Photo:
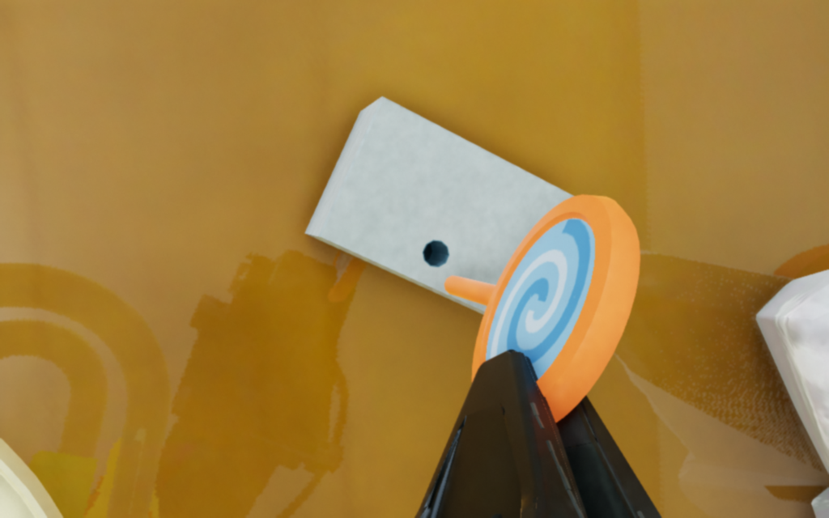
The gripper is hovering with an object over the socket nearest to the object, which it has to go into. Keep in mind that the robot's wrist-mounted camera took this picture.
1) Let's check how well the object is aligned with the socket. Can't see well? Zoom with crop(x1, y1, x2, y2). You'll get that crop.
crop(370, 220, 510, 360)
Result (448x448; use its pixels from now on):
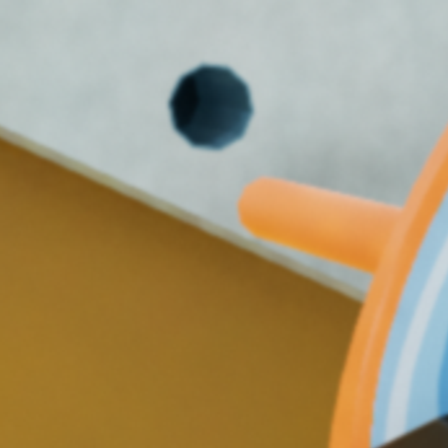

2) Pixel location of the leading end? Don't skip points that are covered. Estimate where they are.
(262, 206)

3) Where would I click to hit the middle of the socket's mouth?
(211, 107)

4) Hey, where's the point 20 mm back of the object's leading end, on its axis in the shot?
(351, 231)

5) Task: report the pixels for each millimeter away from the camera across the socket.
12.3

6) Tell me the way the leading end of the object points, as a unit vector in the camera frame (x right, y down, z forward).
[-0.25, -0.05, 0.97]

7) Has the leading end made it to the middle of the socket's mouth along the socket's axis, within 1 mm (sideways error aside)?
no

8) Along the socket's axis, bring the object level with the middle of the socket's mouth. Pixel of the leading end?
(224, 194)

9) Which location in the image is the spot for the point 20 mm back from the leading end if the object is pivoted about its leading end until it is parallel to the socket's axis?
(352, 234)

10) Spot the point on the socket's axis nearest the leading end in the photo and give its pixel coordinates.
(248, 114)

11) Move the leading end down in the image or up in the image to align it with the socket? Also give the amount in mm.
6 mm up

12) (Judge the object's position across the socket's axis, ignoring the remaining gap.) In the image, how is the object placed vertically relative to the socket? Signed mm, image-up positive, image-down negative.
-6 mm

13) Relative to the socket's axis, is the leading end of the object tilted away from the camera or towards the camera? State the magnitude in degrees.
0°

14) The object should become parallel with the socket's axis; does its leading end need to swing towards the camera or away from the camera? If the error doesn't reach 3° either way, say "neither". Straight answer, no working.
neither

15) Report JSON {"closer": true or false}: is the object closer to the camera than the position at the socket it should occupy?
{"closer": false}

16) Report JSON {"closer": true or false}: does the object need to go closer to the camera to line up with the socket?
{"closer": true}

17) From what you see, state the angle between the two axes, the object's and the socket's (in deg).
1
